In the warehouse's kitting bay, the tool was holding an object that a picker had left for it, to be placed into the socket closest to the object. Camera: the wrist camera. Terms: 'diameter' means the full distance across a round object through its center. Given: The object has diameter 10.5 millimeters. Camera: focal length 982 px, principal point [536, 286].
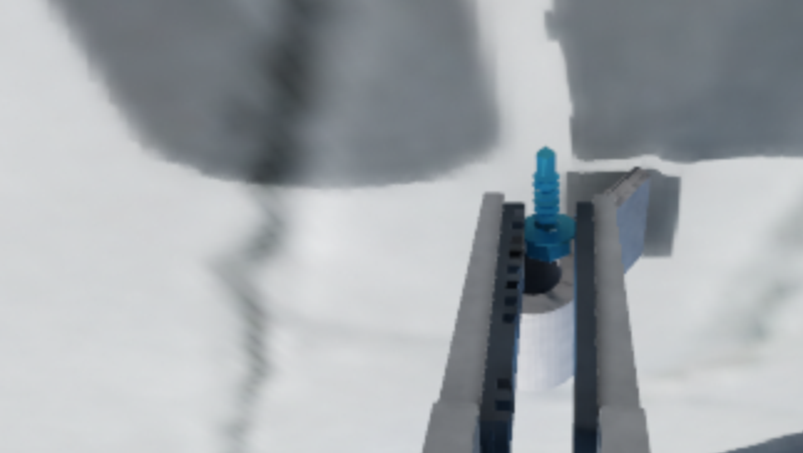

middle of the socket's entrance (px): [531, 270]
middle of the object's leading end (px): [547, 250]
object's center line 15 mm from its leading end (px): [546, 176]
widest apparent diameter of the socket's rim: 61 px
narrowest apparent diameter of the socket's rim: 47 px
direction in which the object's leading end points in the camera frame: [0.02, 0.81, 0.58]
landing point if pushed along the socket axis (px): [547, 272]
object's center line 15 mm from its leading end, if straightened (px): [547, 192]
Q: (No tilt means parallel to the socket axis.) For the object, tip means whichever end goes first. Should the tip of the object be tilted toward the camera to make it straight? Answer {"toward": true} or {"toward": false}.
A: {"toward": false}
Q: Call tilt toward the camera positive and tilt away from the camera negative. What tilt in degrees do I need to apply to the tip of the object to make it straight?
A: -17°
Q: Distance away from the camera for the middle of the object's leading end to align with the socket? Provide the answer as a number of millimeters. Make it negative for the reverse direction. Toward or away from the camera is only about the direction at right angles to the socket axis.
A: 0.5
